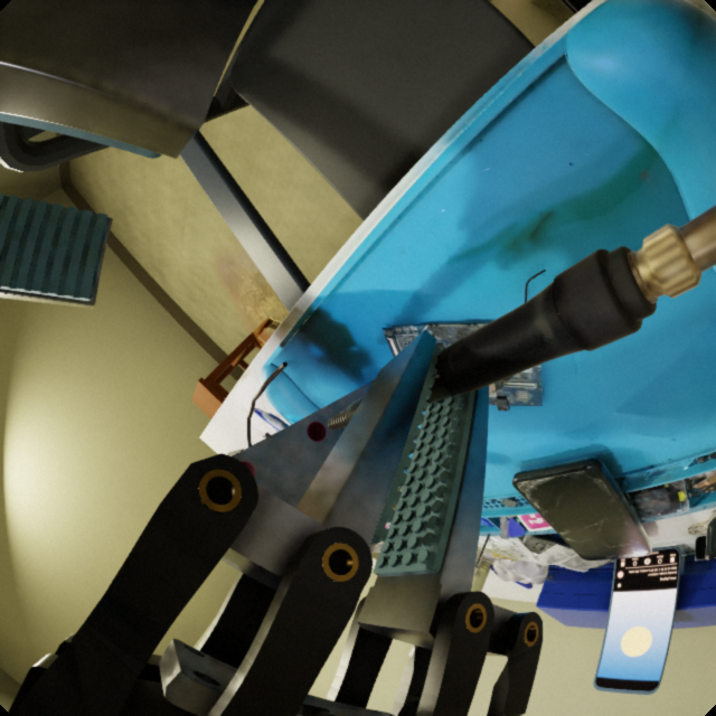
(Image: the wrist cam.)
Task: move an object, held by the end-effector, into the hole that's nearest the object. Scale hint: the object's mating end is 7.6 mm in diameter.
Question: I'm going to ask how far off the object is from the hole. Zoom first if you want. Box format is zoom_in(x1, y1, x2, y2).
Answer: zoom_in(270, 380, 390, 500)
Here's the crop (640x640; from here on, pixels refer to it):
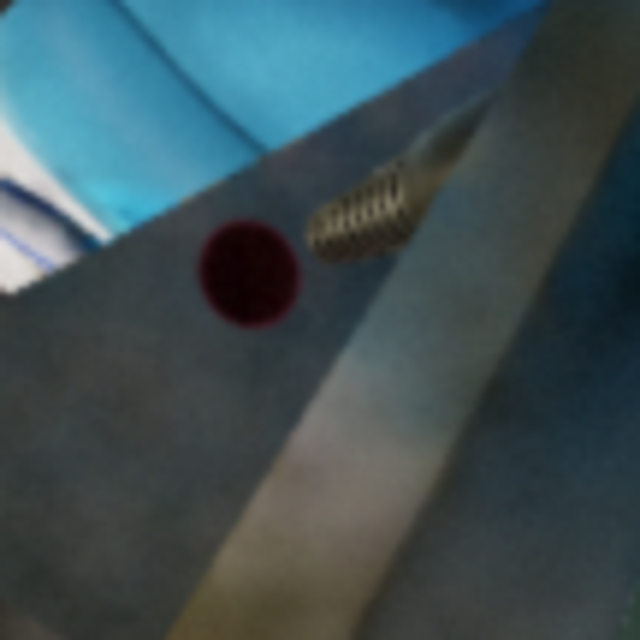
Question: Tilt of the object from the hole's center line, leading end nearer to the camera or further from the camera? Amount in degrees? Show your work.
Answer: If it were straight, the object would be seen about 28° from end-on
It's seen about 20° from end-on
Its back end leans 28 - 20 = 8° nearer to the camera, so its leading end points further from the camera
Final answer: 8 deg further
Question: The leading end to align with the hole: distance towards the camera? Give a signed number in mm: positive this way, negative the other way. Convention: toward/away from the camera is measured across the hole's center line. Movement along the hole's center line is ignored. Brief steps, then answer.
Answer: Leading end at (330, 237), hole at (250, 273)
Gap along the axis ≈ 18.7 mm
Pushed straight in, it lands at (260, 267)
Its miss has a component of 12.2 px further from the camera
Scale that way ≈ 7.7 px/mm
Offset = 12.2 / 7.7 = 1.6 mm
Final answer: +1.6
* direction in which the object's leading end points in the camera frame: [-0.38, 0.31, 0.87]
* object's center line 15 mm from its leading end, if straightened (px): (395, 208)
